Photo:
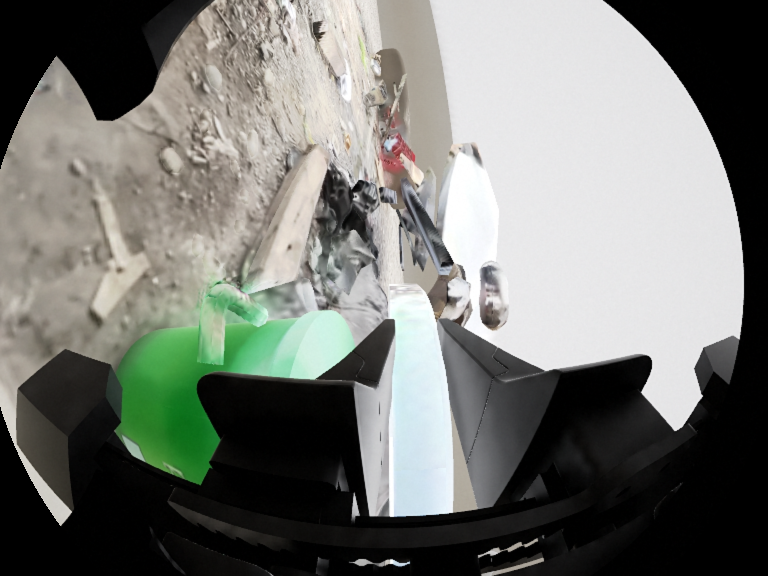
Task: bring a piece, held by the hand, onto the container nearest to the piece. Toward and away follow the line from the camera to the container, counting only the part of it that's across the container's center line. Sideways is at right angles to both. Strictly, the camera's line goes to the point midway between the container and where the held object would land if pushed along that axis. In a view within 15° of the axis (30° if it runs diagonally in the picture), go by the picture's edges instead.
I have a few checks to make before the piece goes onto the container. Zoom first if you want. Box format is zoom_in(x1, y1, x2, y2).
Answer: zoom_in(90, 116, 550, 576)
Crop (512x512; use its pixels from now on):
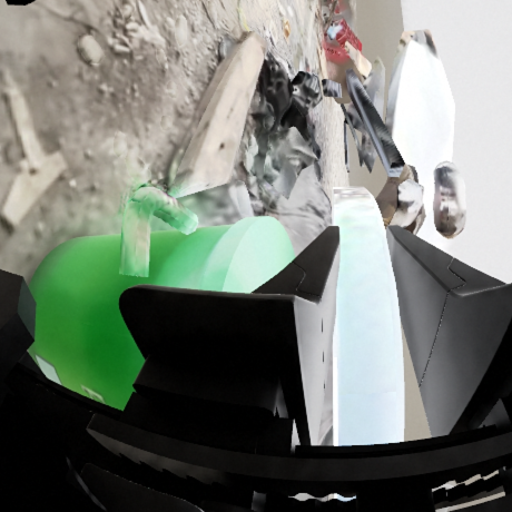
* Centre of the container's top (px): (277, 352)
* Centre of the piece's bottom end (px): (334, 365)
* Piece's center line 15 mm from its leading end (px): (358, 365)
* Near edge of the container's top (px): (212, 342)
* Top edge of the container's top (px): (284, 228)
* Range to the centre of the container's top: 22.9 cm
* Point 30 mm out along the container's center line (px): (318, 354)
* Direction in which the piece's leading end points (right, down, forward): [-1.00, 0.01, 0.01]
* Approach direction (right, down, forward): [-0.99, 0.06, 0.11]
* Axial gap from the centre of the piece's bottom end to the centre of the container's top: 43.1 mm
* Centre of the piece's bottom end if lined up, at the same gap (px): (337, 354)
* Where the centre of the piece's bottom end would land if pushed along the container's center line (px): (265, 362)
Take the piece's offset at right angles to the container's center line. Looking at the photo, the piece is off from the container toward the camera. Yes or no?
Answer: Yes
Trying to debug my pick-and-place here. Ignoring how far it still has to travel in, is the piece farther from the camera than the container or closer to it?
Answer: Closer
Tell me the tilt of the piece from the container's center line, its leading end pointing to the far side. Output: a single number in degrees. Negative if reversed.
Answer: -7
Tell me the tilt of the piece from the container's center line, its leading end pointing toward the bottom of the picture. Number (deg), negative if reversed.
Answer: 1
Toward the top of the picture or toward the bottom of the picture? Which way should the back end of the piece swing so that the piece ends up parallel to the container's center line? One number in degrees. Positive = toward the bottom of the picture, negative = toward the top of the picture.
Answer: 1
